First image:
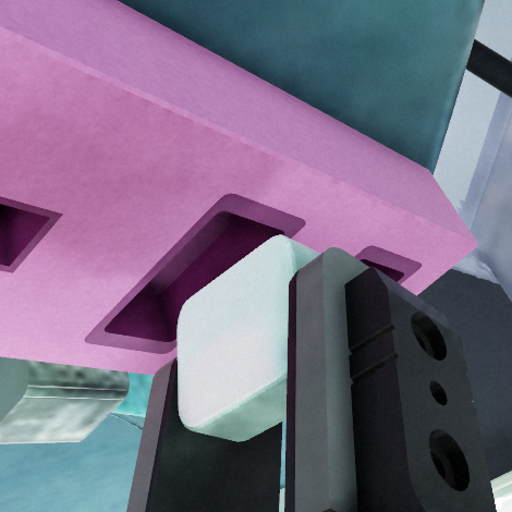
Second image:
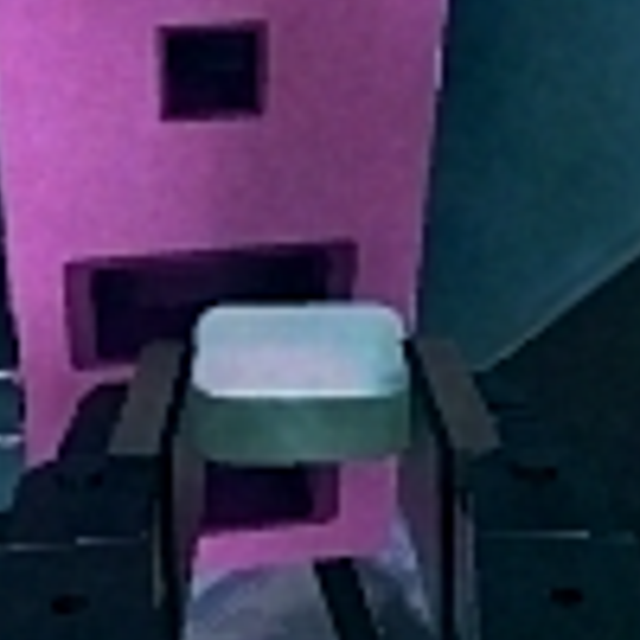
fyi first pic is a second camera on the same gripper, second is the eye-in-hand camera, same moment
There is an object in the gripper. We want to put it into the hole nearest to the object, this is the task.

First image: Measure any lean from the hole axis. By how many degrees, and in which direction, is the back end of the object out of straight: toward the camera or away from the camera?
2°, toward the camera

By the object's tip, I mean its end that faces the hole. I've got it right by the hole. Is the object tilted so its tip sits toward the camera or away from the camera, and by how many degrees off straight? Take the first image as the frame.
Tip away from the camera, 2°

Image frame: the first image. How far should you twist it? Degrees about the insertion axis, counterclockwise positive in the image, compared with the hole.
-2

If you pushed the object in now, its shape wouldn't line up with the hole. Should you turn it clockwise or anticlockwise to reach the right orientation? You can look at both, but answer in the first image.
Turn it clockwise.

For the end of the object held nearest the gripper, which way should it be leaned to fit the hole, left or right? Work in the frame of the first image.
right

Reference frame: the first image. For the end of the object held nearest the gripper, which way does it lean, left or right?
left

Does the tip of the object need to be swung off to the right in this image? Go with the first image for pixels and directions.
No.

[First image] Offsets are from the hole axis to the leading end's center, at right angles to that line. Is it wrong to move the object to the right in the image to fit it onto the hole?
Yes

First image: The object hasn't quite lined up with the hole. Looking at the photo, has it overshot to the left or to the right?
It has overshot to the right.

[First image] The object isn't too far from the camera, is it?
No, it isn't.
